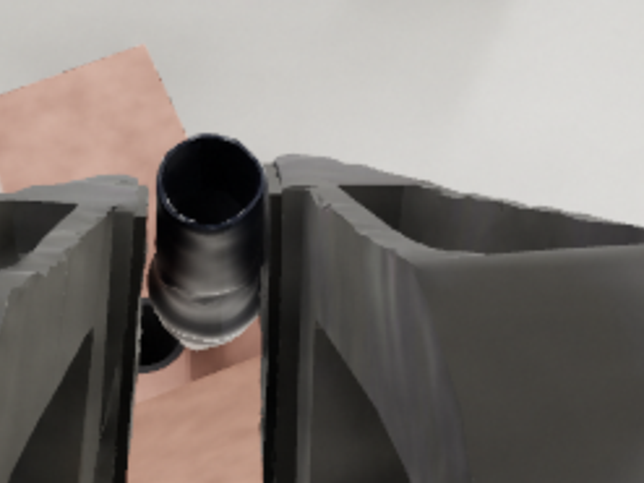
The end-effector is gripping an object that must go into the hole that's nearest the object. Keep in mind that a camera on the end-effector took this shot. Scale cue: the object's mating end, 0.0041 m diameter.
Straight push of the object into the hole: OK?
Not yet. Tilt the object's top 3° left and 19° farther from the camera, pivoting on its bottom. Move the object 4 mm left and 2 mm farther from the camera. Then push it straight in.
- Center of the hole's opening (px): (144, 334)
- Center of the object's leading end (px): (197, 333)
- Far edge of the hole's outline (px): (137, 305)
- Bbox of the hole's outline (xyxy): [109, 304, 180, 366]
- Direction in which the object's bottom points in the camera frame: [-0.06, 0.40, 0.91]
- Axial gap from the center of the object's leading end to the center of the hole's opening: 1 mm
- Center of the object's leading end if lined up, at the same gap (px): (143, 330)
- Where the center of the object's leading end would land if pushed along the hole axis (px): (198, 338)
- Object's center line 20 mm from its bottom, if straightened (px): (166, 195)
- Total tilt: 19°
